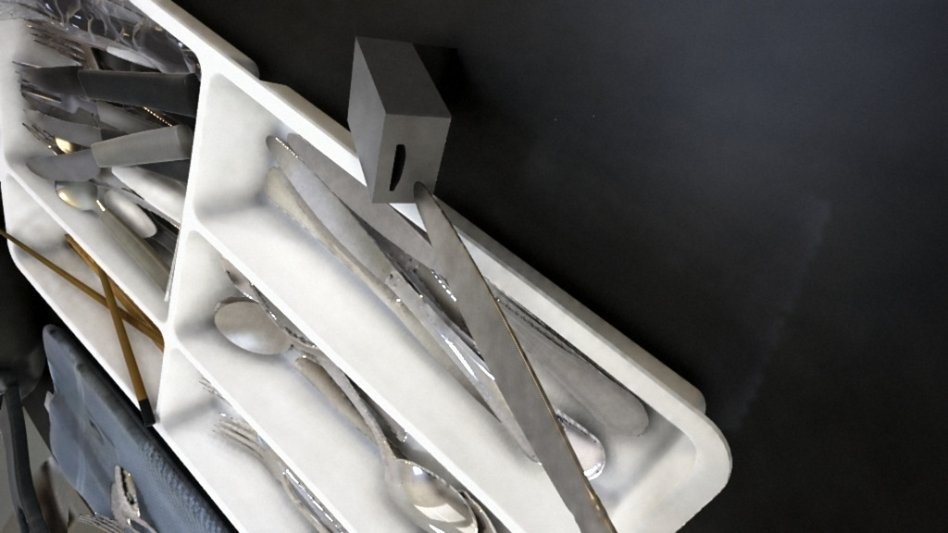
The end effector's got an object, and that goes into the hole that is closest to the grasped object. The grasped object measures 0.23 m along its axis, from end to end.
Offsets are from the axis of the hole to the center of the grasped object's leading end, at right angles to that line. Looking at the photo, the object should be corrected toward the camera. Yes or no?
Yes
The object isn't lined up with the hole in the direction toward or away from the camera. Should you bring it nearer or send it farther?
Nearer
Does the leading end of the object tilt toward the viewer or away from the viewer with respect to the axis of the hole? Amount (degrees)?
2° away
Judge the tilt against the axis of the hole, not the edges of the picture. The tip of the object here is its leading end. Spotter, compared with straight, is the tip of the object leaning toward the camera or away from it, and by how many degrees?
Away from the camera, 2°
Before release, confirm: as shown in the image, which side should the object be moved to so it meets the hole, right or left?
Left
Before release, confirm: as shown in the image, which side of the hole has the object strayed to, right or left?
Right
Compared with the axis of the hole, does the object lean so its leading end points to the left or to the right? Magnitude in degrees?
5° left
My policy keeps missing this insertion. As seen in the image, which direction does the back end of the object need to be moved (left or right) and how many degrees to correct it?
Left, 5 degrees
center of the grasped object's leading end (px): (414, 185)
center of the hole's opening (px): (398, 168)
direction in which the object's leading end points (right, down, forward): [-0.37, -0.65, 0.66]
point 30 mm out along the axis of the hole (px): (420, 227)
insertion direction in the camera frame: [-0.31, -0.70, 0.65]
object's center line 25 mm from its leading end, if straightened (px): (434, 234)
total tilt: 5°
